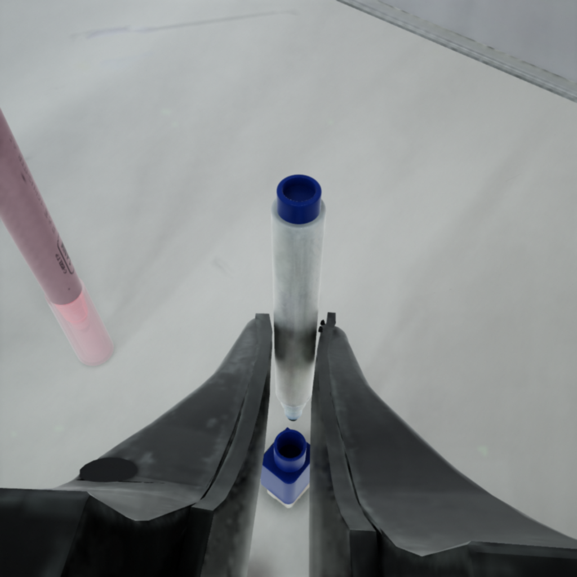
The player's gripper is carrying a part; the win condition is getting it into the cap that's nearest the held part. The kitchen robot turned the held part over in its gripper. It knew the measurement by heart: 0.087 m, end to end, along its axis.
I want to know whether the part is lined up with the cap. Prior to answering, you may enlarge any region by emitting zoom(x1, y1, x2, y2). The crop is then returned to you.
zoom(230, 360, 350, 480)
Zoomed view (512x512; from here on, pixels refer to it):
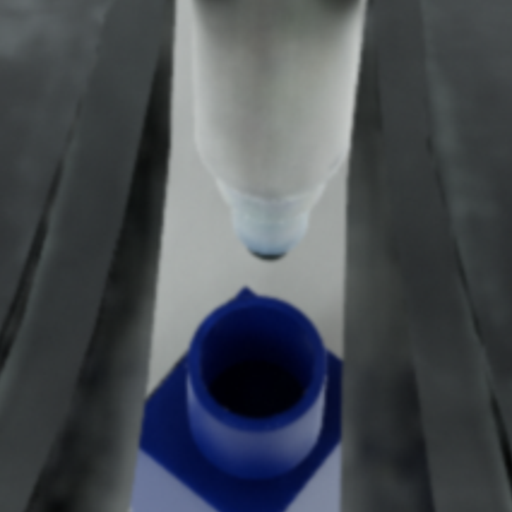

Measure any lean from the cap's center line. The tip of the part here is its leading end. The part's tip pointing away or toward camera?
toward

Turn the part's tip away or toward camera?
away

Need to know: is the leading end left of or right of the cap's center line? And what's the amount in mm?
Right, 0.5 mm

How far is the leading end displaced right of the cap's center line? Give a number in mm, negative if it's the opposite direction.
+0.5

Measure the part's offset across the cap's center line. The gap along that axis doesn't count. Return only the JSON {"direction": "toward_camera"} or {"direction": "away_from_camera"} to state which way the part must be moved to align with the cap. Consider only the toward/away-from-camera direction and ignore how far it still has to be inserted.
{"direction": "toward_camera"}

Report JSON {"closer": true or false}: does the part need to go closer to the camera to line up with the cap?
{"closer": true}

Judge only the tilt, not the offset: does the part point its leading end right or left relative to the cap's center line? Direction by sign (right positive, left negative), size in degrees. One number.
+0.3
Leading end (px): [269, 245]
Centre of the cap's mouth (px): [257, 361]
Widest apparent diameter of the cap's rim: 115 px
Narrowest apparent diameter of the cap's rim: 111 px
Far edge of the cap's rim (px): [259, 305]
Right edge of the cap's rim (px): [314, 363]
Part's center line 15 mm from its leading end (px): [272, 135]
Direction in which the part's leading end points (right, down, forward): [-0.01, 0.60, 0.80]
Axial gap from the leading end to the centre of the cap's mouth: 4.6 mm
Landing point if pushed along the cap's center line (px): [268, 271]
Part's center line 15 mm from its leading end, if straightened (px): [273, 150]
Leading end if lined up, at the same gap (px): [257, 336]
